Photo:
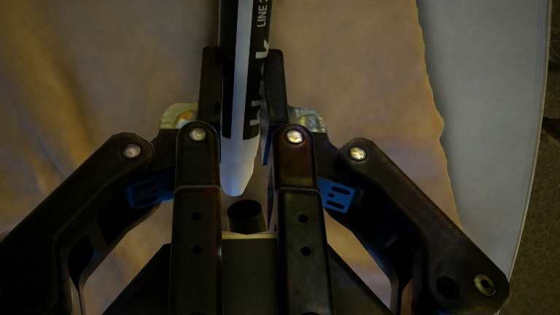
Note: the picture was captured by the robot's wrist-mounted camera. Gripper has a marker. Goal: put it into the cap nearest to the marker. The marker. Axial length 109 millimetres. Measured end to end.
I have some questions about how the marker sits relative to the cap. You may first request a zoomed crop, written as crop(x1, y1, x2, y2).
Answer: crop(130, 80, 350, 300)
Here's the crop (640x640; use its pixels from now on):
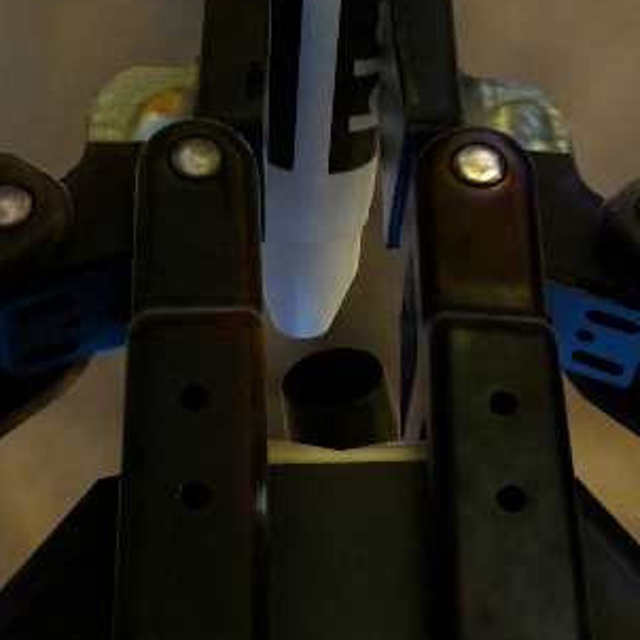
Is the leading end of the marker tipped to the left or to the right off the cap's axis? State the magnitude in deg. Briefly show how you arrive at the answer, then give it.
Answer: Leading end at [301, 321]
30 mm back along its center line: [314, 132]
If it were straight, that would be at [262, 131]
The difference has a component of 50.7 px to the right
At about 7.74 px/mm, that's 50.7 / 7.74 = 6.6 mm
Its tail end leans asin(6.6 / 30) = 13° that way, so its leading end points to the left
So: left, 13 degrees
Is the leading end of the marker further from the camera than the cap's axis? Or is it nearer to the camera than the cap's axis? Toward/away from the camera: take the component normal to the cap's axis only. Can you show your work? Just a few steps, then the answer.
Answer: Leading end at [301, 321], cap at [332, 377]
Gap along the axis ≈ 14.7 mm
Pushed straight in, it lands at [318, 403]
Its miss has a component of 22.3 px nearer to the camera
Scale that way ≈ 4.04 px/mm
Offset = 22.3 / 4.04 = 5.5 mm
So: nearer
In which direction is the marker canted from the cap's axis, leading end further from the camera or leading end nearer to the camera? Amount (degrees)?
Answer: further, 3 degrees
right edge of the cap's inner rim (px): [380, 367]
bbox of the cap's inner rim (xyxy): [284, 348, 381, 408]
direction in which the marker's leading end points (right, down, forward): [-0.11, 0.85, 0.52]
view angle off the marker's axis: 54 degrees
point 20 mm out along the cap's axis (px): [310, 265]
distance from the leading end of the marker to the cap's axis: 6.2 mm
